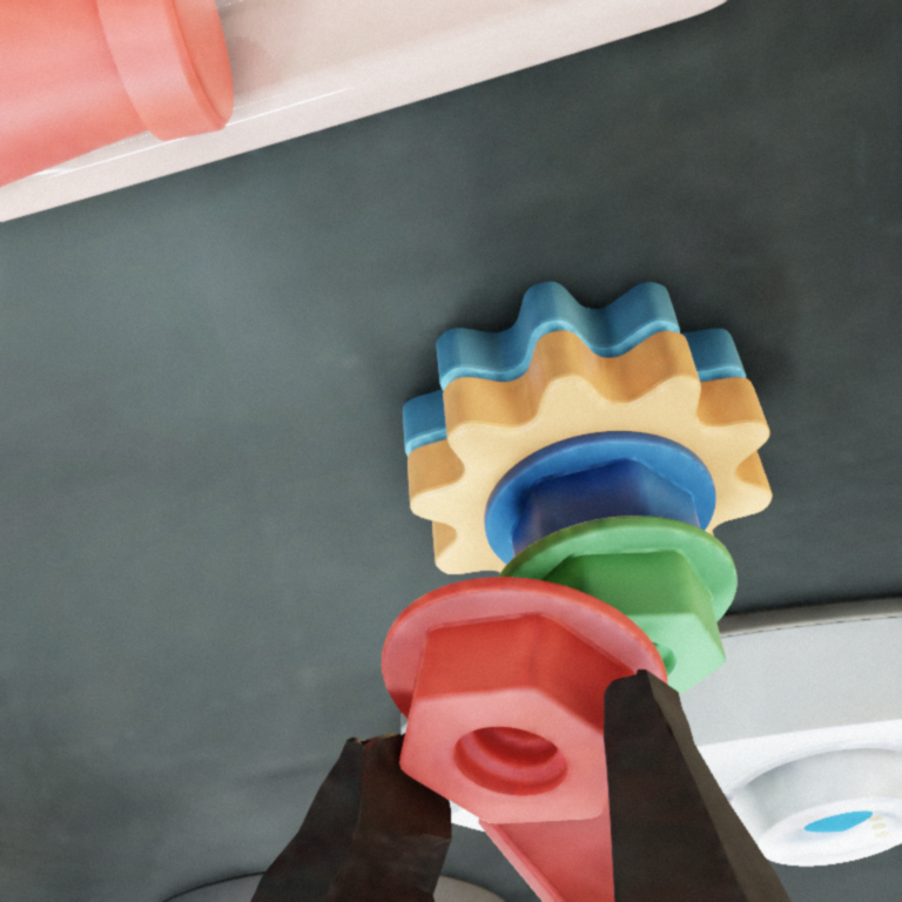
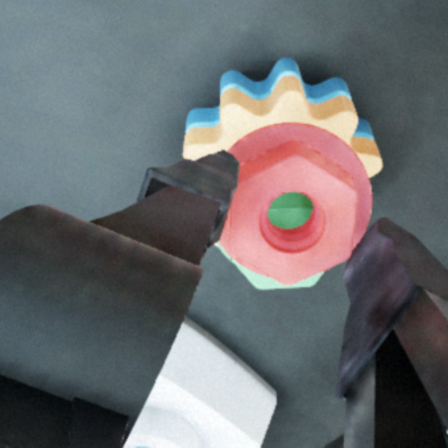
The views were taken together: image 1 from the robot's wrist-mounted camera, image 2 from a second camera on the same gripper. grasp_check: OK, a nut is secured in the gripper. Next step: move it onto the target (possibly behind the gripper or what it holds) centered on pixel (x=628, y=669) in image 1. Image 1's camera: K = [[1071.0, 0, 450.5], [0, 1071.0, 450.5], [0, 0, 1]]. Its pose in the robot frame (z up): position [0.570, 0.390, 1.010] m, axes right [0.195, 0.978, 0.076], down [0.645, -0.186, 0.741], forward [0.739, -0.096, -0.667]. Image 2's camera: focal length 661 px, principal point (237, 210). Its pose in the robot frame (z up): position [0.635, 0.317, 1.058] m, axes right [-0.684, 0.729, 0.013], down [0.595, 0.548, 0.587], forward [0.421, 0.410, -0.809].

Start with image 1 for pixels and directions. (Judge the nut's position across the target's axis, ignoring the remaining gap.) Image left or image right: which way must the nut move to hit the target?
Image right
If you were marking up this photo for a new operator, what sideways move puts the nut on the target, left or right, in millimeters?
Right, 13 mm
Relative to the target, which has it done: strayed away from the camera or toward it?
toward
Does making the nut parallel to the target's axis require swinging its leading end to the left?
yes
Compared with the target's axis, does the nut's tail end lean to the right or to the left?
left
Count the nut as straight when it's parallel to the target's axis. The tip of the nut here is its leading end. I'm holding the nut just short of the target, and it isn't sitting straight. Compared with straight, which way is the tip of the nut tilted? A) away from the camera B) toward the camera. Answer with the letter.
A
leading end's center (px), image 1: (523, 673)
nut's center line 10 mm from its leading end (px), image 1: (512, 743)
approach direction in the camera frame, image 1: [-0.08, -0.74, 0.67]
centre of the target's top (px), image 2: (284, 252)
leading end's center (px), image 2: (288, 201)
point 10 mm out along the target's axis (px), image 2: (287, 281)
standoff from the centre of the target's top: 6 mm
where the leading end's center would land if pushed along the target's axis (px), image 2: (286, 186)
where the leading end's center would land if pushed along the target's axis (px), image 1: (517, 633)
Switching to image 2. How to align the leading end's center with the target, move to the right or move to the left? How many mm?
left, 2 mm
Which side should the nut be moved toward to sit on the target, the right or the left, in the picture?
left
